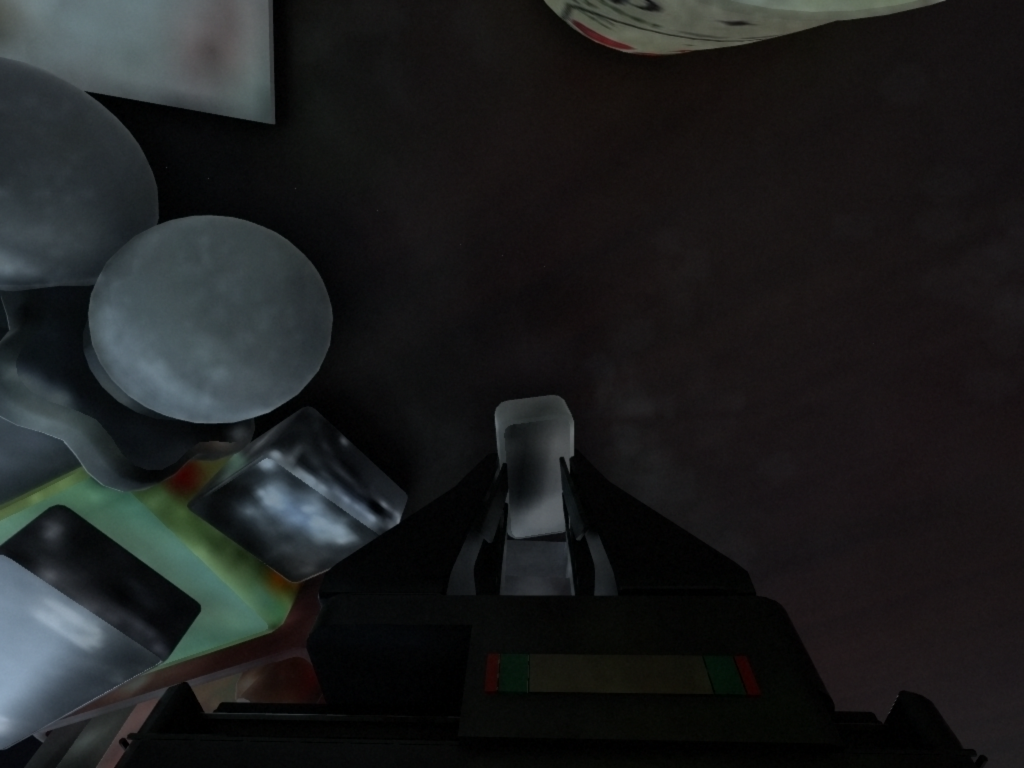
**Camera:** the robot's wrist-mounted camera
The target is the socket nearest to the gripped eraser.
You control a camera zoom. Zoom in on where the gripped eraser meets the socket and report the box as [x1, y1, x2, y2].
[430, 340, 730, 640]
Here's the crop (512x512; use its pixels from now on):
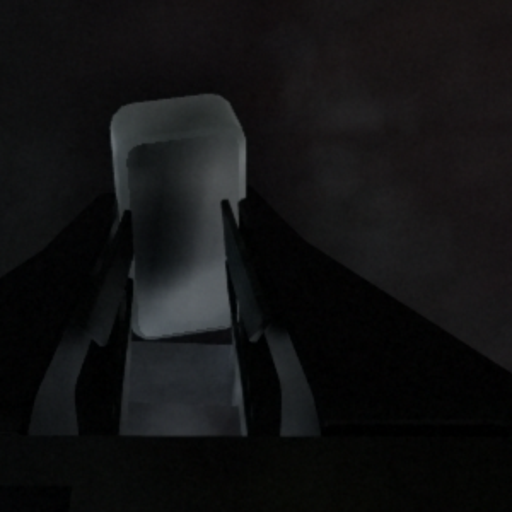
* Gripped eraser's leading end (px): [183, 313]
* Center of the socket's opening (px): [179, 372]
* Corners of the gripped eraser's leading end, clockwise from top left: [129, 297], [225, 284], [241, 330], [137, 345]
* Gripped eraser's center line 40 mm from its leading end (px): [174, 125]
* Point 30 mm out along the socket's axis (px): [185, 247]
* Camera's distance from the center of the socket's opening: 17.6 cm
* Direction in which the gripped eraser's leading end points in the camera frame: [0.06, 0.90, 0.43]
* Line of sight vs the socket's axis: 45 degrees
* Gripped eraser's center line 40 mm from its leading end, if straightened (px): [192, 127]
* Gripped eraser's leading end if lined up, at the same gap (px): [182, 312]
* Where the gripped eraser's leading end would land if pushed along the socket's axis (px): [180, 372]

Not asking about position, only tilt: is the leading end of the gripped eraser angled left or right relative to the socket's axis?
Right

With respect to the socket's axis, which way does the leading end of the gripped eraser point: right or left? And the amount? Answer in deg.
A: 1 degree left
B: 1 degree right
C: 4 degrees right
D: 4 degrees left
C

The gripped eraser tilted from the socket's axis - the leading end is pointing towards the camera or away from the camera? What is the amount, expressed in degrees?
Towards, 1 degree

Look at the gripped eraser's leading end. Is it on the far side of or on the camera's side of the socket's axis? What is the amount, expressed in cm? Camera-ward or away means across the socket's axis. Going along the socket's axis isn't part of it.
Camera's side, 0.01 cm

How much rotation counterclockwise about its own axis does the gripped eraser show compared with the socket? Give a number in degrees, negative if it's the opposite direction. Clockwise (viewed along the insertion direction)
10

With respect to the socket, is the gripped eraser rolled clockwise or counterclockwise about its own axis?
Counterclockwise

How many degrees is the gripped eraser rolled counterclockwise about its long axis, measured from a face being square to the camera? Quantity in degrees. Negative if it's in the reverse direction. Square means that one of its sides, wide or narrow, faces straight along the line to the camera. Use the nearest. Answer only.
8

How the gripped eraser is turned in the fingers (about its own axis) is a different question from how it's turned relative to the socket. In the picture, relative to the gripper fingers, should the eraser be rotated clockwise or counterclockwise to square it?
It should be rotated clockwise.
